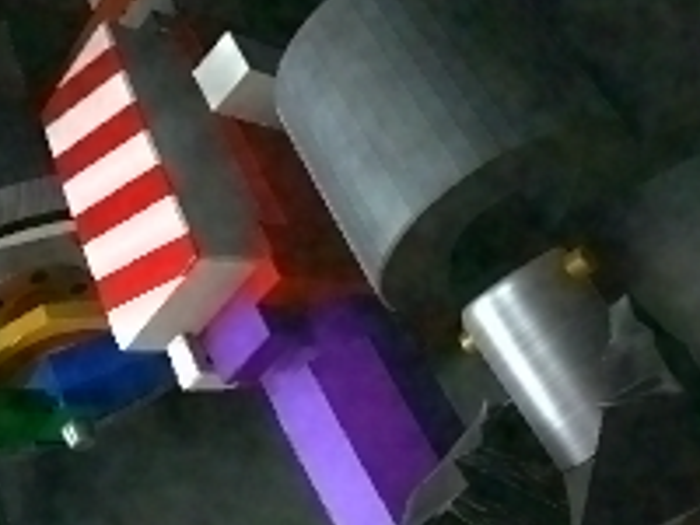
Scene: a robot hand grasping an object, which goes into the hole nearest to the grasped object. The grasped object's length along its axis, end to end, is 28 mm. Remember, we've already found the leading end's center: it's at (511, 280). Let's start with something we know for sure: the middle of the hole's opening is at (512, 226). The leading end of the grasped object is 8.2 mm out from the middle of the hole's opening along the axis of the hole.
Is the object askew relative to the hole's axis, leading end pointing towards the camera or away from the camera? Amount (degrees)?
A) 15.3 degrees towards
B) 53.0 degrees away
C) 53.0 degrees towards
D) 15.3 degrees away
A
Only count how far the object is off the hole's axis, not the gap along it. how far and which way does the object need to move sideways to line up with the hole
5 mm right
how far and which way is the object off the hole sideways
5 mm left
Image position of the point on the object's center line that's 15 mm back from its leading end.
(567, 363)
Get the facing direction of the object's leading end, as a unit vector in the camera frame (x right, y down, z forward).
[-0.55, -0.82, 0.16]
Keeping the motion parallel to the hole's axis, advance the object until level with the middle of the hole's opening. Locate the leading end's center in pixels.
(484, 238)
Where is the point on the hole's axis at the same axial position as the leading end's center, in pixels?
(540, 267)
